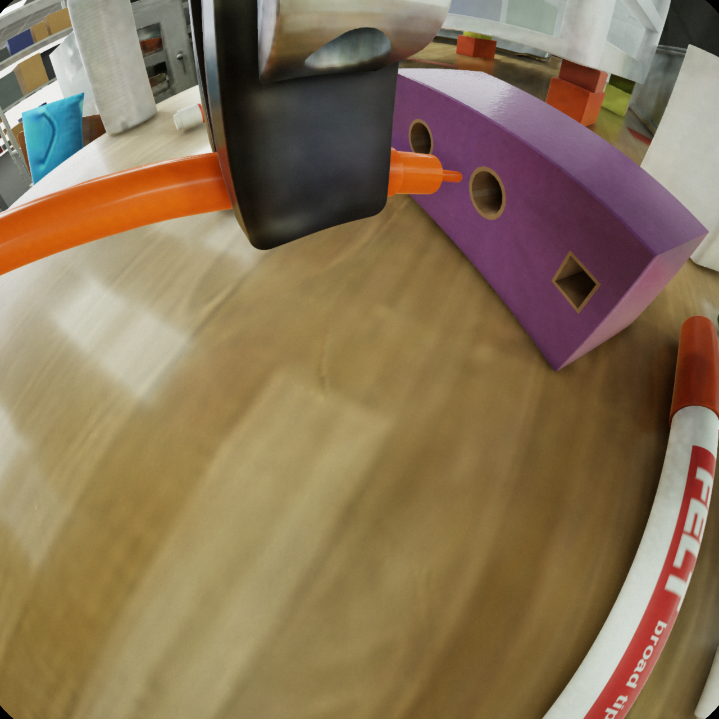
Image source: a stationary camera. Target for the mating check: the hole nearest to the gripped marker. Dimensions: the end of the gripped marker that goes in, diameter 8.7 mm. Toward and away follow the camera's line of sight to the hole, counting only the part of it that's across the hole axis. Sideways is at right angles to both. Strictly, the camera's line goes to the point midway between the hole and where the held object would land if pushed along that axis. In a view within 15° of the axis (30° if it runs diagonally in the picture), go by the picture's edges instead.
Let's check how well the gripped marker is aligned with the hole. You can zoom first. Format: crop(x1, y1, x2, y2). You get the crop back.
crop(370, 130, 530, 290)
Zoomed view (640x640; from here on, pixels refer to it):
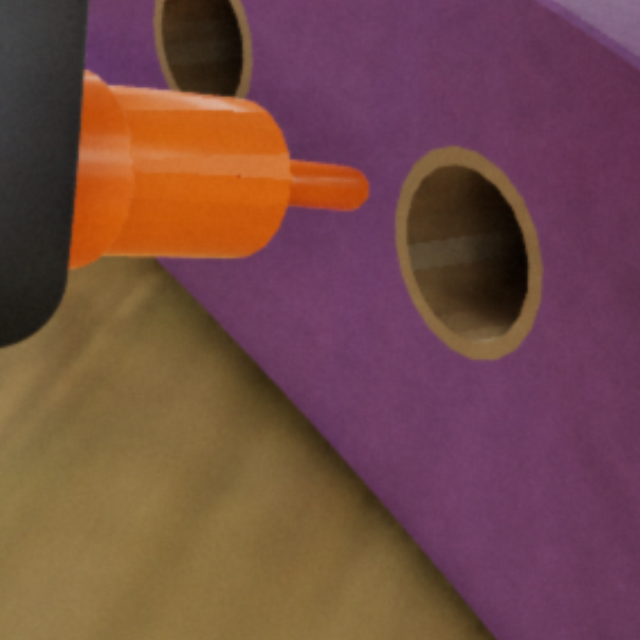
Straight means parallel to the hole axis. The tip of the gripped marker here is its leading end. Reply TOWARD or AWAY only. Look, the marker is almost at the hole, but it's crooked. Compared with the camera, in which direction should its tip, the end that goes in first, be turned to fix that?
TOWARD
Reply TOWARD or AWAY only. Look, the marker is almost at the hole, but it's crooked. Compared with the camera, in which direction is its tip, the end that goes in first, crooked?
AWAY
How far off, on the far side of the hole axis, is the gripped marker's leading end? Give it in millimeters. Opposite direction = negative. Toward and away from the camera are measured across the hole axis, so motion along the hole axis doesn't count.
-2.2
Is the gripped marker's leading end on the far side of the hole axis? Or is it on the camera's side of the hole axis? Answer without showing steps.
camera's side
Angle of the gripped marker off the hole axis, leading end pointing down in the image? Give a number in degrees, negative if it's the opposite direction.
8.9
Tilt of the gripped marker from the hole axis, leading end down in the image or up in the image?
down
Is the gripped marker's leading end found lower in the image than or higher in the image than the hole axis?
higher
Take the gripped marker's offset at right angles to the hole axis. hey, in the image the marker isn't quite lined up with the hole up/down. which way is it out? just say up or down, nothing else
up
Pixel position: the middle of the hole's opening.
(465, 253)
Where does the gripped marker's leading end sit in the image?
(362, 189)
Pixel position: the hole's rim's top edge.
(446, 164)
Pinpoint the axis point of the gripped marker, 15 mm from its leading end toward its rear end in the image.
(152, 175)
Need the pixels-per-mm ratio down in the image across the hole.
16.2
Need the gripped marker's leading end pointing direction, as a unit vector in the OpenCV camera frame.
[0.86, -0.27, 0.43]
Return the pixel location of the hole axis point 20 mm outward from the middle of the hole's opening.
(186, 304)
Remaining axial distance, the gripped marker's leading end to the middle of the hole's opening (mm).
8.4 mm
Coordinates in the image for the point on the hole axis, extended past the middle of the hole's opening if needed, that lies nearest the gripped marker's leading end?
(356, 271)
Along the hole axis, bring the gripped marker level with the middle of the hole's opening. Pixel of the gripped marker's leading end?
(473, 176)
